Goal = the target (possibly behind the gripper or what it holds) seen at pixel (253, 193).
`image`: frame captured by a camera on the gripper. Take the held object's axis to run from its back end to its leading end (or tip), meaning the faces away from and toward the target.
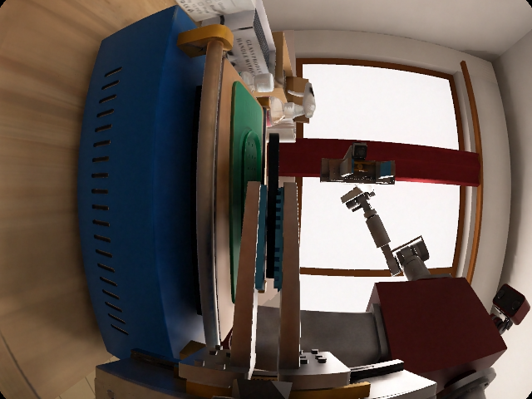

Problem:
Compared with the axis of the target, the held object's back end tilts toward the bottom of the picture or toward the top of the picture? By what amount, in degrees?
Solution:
up, 1°
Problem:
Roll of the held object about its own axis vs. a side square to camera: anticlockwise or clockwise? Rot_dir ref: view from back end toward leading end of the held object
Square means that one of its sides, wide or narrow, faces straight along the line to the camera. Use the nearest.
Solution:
anticlockwise
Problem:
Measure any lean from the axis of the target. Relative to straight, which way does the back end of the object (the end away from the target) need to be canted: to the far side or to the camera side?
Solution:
Camera side
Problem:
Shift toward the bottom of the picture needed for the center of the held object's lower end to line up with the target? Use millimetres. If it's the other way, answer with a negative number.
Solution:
0.3
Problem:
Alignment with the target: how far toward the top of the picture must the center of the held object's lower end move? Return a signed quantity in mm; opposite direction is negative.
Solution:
-0.3
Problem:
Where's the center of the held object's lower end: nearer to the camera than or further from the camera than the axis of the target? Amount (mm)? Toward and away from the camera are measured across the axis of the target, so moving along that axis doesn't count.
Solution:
Unclear from this view: somewhere between 13.0 mm nearer and 1.0 mm further. A closer look or another angle would help.
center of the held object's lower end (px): x=271, y=193
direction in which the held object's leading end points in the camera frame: [-1.00, -0.03, 0.05]
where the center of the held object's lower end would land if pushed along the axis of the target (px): x=252, y=193
